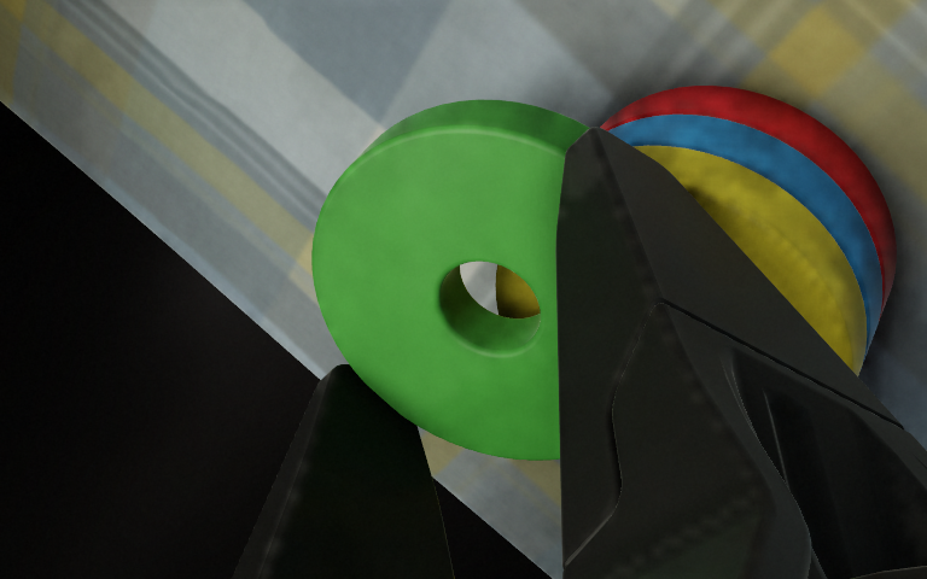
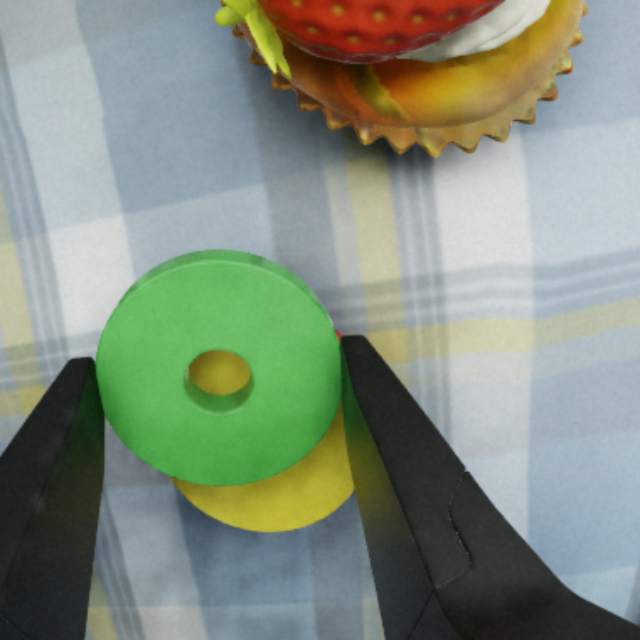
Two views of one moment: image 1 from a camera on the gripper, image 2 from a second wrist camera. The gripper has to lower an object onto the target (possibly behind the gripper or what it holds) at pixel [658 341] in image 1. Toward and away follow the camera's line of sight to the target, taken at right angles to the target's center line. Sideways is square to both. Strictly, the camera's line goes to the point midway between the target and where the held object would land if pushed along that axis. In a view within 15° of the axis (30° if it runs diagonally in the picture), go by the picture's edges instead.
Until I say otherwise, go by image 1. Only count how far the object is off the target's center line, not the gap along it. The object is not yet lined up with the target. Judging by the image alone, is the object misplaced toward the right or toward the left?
Toward the left

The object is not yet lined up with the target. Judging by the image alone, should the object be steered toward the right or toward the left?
Toward the right

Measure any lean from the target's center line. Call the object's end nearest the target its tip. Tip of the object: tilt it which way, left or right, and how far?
6° to the right

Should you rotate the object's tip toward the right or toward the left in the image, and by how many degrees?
Toward the right, 6°

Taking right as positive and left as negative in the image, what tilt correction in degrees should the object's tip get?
6°

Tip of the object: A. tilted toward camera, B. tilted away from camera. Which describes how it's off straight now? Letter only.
B

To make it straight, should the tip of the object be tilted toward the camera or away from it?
The tip should be tilted 9° toward the camera.

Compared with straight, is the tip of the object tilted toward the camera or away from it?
The tip is tilted 9° away from the camera.
